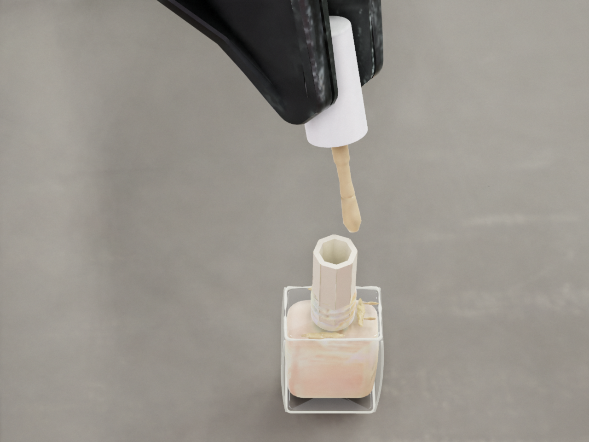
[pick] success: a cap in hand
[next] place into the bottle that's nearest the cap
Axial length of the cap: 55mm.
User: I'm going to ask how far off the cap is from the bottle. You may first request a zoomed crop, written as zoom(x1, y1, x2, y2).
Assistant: zoom(300, 110, 480, 290)
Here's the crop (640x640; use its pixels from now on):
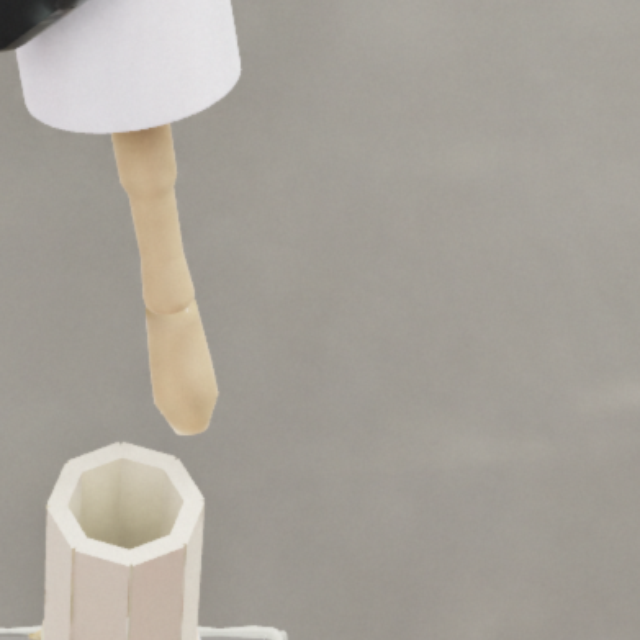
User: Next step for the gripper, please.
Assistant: Swing the cap's top 11° right and 22° towards the camera, pivoting on its bottom. Shift the cap 4.4 mm left and 3.8 mm towards the camera. Then slide it straight in.
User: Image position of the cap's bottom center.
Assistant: x=191, y=428
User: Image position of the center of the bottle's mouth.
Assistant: x=125, y=503
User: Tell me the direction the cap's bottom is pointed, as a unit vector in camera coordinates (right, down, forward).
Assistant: [0.17, 0.87, 0.46]
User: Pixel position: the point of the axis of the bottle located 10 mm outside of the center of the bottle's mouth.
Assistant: x=129, y=414
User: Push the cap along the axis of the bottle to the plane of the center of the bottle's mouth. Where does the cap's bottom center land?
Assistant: x=189, y=464
